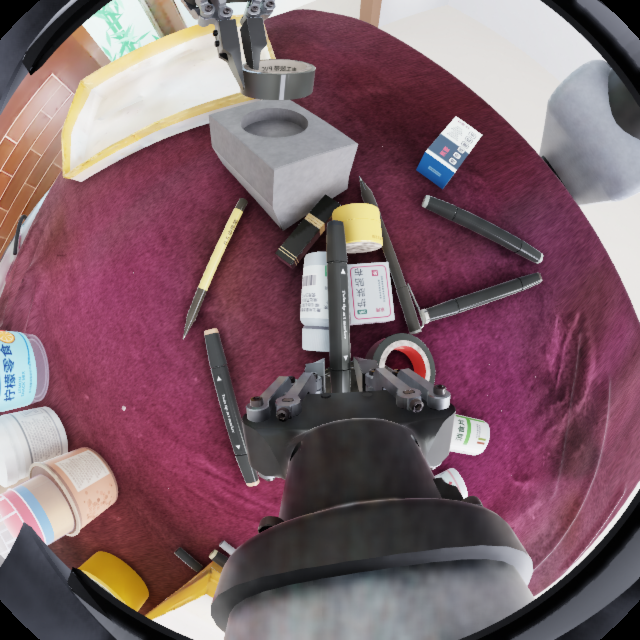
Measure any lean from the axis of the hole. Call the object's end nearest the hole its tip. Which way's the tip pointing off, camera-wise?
Toward the camera.
